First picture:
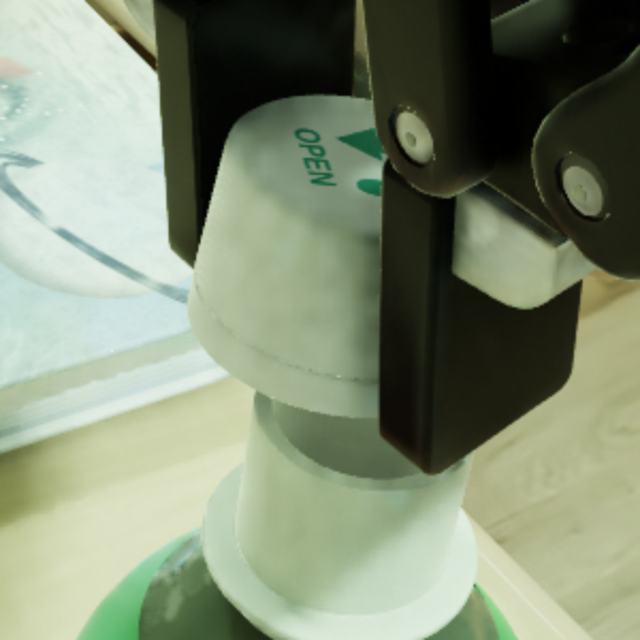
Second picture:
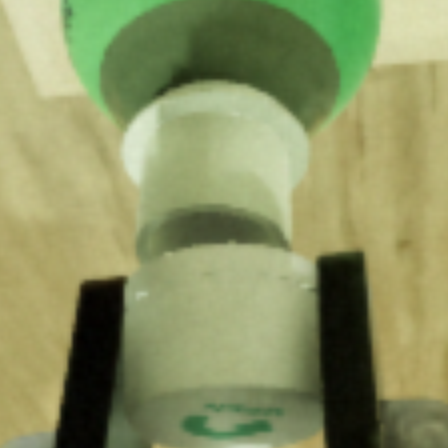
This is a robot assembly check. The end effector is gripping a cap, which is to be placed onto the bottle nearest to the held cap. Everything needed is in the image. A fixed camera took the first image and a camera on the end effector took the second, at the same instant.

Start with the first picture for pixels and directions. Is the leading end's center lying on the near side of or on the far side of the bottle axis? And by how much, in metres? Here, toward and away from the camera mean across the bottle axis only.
near side, 0.001 m

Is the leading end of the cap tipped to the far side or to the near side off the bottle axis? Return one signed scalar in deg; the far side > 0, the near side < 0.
-5

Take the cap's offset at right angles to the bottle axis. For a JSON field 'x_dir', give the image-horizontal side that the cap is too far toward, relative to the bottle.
left

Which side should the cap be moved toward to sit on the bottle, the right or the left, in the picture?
right

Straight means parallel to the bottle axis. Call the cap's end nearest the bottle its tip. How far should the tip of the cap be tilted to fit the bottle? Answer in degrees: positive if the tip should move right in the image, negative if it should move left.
+3°

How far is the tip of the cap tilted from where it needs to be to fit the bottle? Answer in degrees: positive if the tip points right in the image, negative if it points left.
-3°
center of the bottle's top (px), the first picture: (367, 409)
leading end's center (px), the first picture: (329, 328)
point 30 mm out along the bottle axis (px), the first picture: (412, 189)
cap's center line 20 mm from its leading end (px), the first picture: (369, 168)
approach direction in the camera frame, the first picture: [-0.15, 0.82, 0.55]
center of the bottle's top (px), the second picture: (212, 252)
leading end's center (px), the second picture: (226, 293)
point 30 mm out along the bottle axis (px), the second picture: (207, 421)
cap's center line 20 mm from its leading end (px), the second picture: (230, 419)
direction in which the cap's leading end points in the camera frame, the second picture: [-0.02, -0.80, 0.60]
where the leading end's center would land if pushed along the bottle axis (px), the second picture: (227, 233)
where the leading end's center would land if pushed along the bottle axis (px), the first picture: (315, 406)
